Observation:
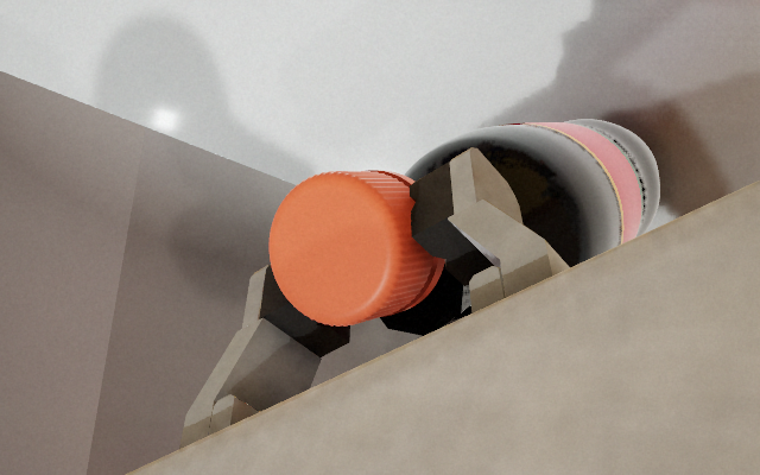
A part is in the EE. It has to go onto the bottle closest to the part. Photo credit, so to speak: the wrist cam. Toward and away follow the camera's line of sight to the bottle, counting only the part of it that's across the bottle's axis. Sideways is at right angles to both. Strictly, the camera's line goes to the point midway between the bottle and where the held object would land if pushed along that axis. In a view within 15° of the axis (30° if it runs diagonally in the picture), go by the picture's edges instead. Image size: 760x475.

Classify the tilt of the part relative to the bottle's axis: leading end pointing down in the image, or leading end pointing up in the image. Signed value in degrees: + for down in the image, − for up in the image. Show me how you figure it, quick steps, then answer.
Leading end at (381, 242)
20 mm back along its center line: (332, 249)
If it were straight, that would be at (336, 259)
The difference has a component of 10.9 px up in the image
At about 5.31 px/mm, that's 10.9 / 5.31 = 2.1 mm
Its rear end leans asin(2.1 / 20) = 6° that way, so its leading end points down in the image
Answer: 6
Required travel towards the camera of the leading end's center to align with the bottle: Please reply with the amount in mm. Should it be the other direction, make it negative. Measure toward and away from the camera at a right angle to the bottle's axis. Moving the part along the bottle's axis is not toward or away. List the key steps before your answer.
Leading end at (381, 242), bottle at (411, 280)
Gap along the axis ≈ 3.1 mm
Pushed straight on, it lands at (387, 240)
Its miss has a component of 5.5 px farther from the camera
Scale that way ≈ 4.18 px/mm
Offset = 5.5 / 4.18 = 1.3 mm
Answer: 1.3
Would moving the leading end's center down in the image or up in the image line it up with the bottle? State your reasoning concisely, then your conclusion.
Leading end at (381, 242), bottle at (411, 280)
Gap along the axis ≈ 3.1 mm
Pushed straight on, it lands at (387, 240)
Its miss has a component of 47.2 px up in the image
Scale that way ≈ 4.66 px/mm
Offset = 47.2 / 4.66 = 10.1 mm
Answer: down
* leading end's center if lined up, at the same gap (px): (406, 283)
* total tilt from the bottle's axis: 6°
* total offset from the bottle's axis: 10.2 mm
